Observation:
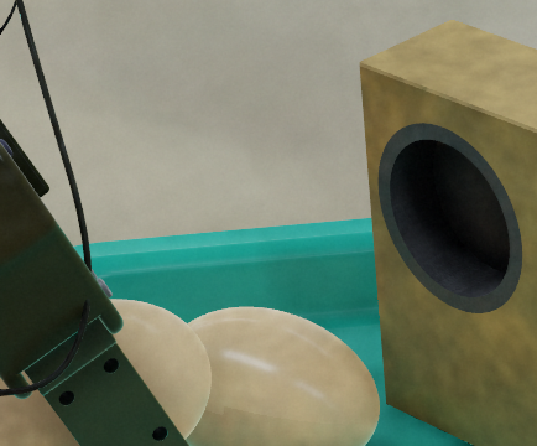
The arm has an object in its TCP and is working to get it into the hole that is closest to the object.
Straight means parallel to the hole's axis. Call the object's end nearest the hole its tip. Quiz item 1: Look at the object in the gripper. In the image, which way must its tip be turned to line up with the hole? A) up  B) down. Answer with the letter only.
A
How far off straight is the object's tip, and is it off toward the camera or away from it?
19°, toward the camera
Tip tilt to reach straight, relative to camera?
19° away from the camera.
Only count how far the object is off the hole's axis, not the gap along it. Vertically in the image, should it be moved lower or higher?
Higher
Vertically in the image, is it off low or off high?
Low
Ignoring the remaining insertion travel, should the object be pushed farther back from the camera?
No.
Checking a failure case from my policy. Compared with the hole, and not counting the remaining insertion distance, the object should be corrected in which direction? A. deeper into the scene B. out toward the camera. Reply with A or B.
B
